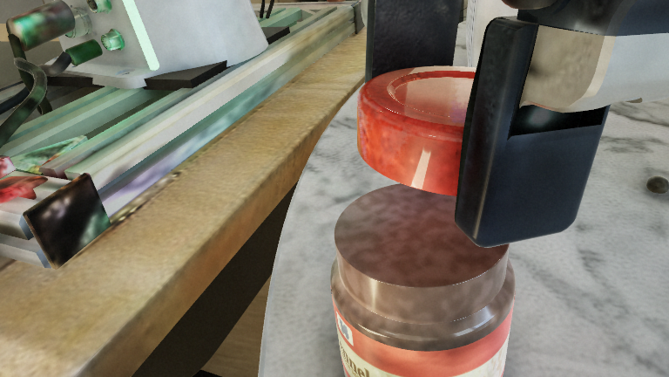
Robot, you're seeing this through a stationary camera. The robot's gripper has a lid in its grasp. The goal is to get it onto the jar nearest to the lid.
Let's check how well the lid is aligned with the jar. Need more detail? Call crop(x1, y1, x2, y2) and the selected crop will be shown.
crop(300, 0, 660, 360)
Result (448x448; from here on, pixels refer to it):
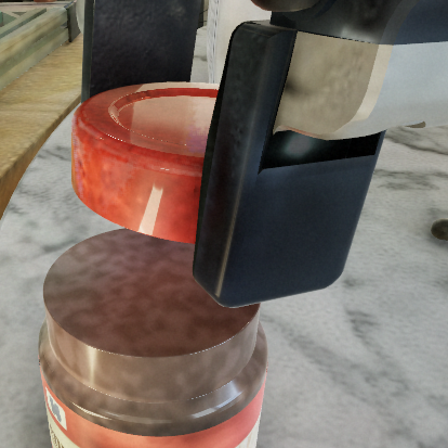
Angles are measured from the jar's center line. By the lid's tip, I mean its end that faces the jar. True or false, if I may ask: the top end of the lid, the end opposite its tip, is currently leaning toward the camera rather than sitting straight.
False
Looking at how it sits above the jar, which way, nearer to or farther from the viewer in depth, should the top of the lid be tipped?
Toward the viewer
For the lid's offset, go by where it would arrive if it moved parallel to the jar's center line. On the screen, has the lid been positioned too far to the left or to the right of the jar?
It has been positioned too far to the right.
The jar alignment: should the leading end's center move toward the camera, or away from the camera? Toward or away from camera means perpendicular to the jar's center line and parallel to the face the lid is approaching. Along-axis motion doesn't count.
Toward
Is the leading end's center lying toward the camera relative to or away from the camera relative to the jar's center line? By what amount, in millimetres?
Away, 7.6 mm
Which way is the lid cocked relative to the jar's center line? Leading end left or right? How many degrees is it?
Left, 6 deg
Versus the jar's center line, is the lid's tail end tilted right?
Yes
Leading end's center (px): (192, 183)
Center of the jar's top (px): (148, 281)
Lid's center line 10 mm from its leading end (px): (200, 130)
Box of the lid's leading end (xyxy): [71, 140, 324, 246]
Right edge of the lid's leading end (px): (322, 194)
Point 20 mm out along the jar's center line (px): (146, 185)
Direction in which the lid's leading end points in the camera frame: [0.00, 0.87, 0.50]
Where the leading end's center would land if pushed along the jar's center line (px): (190, 258)
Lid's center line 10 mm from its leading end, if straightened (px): (194, 131)
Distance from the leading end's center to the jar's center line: 10.9 mm
